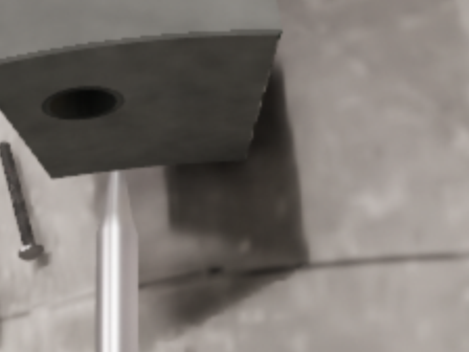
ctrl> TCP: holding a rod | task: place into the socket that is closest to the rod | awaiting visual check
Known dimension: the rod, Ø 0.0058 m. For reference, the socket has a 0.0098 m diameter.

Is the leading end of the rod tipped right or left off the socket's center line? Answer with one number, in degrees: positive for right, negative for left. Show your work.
Leading end at (116,175)
20 mm back along its center line: (116,302)
If it were straight, that would be at (130,306)
The difference has a component of 13.4 px left
At about 7.27 px/mm, that's 13.4 / 7.27 = 1.8 mm
Its tail end leans asin(1.8 / 20) = 5° that way, so its leading end points right
So: +5
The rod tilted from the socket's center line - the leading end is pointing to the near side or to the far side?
Far side
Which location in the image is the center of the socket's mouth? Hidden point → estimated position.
(83,103)
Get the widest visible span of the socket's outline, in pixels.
68 px
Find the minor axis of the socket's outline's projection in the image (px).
27 px
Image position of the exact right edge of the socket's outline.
(117,100)
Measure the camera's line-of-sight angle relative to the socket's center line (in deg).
65 degrees
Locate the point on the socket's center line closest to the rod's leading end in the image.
(90,177)
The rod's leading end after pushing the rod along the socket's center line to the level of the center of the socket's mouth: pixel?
(108,101)
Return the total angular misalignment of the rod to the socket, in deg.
11 degrees
